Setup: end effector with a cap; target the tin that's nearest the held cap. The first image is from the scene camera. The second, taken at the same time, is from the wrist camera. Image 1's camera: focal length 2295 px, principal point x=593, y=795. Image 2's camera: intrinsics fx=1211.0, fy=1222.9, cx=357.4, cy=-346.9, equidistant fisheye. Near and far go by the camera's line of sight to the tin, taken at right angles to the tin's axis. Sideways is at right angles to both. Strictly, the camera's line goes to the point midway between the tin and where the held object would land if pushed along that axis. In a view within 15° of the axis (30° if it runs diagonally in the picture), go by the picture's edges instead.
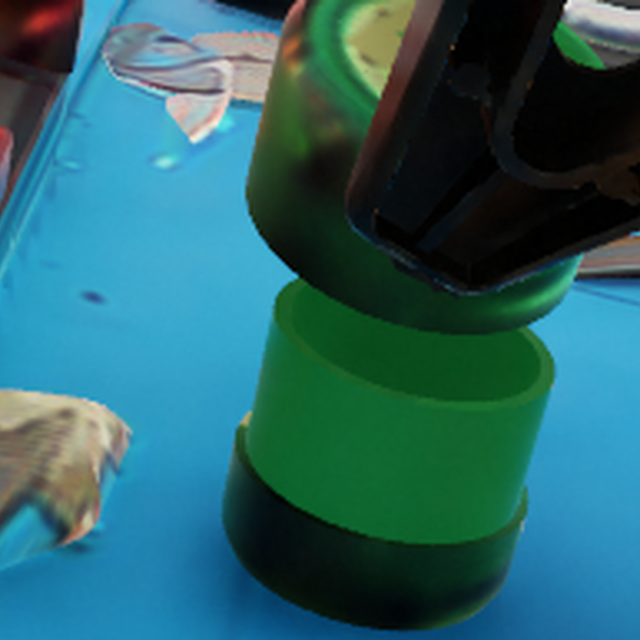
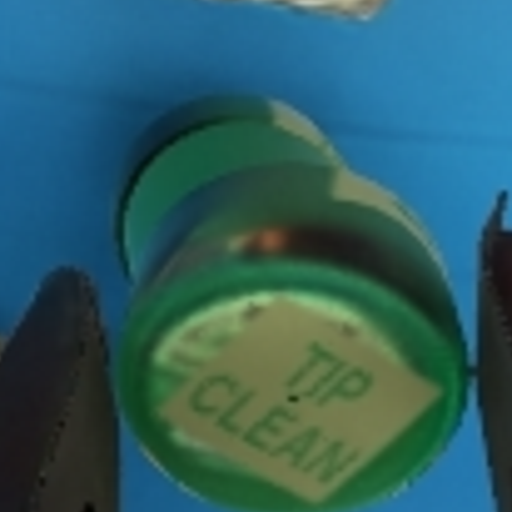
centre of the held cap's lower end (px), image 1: x=413, y=224
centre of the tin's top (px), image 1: x=416, y=336
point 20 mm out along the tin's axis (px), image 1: x=468, y=128
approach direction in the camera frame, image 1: [-0.27, 0.78, 0.57]
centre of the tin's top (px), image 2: x=263, y=282
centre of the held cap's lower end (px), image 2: x=291, y=304
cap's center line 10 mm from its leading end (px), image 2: x=292, y=356
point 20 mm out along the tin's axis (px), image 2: x=307, y=378
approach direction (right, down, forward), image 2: [-0.26, 0.04, 0.96]
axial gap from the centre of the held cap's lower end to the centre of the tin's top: 10 mm
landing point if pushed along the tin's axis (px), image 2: x=269, y=259
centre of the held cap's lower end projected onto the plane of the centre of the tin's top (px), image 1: x=388, y=328
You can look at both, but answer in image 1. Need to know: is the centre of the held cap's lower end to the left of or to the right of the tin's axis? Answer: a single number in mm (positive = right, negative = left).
-3
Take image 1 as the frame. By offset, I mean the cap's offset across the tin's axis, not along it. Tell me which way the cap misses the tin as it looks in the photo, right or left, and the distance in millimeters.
Left, 3 millimeters
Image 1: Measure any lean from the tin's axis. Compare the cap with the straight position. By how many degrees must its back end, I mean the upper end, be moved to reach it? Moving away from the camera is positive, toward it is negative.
+11°
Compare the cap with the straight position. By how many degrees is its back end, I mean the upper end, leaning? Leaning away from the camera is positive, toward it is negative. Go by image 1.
-11°
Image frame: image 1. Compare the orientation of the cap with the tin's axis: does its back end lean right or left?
right
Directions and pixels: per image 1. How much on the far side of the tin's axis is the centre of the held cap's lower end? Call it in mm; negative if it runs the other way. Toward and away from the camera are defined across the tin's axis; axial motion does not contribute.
0
